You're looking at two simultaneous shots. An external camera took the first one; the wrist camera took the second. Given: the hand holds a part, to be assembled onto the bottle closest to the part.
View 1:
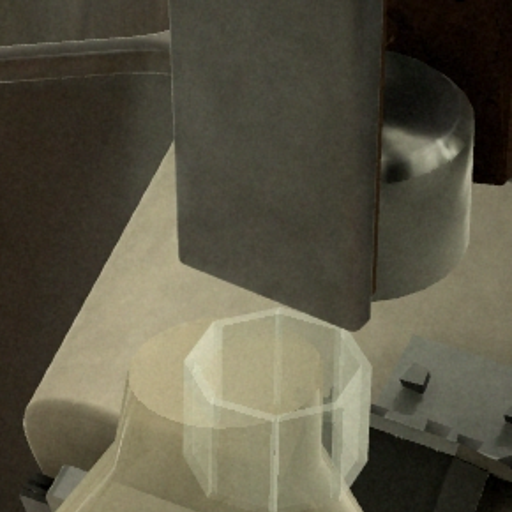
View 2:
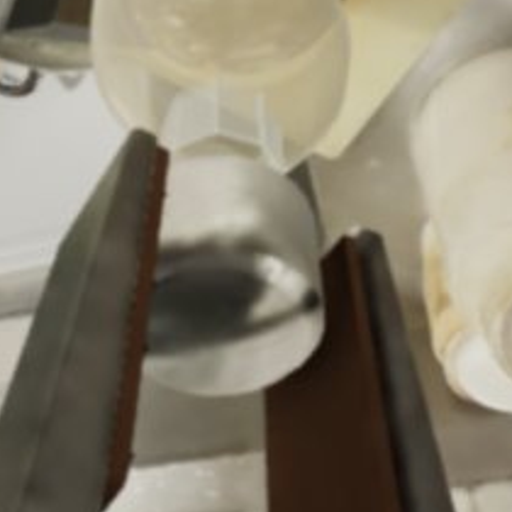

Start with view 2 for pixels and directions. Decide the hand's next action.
Shift the part 9.0 mm away from the viewer. Then push it straight on.
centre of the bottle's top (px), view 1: (278, 362)
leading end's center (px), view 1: (351, 233)
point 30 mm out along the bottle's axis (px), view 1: (283, 177)
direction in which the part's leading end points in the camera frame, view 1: [0.06, 0.78, 0.62]
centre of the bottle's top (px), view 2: (219, 180)
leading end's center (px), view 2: (219, 229)
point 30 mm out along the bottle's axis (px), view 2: (214, 308)
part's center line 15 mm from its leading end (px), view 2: (216, 306)
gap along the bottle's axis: 22.2 mm
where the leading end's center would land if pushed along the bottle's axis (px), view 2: (222, 142)
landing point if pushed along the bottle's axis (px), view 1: (346, 369)
